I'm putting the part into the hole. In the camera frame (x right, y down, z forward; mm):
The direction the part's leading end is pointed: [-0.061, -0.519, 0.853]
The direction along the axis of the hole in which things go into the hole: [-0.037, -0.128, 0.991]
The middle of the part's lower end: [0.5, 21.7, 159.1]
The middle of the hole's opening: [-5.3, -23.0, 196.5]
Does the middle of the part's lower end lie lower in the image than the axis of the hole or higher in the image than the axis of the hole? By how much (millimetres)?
Lower, 40 mm
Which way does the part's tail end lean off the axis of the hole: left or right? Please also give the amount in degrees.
Right, 2°
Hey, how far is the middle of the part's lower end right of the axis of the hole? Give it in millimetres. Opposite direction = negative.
4
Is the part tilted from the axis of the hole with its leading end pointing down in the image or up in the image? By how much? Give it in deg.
Up, 24°
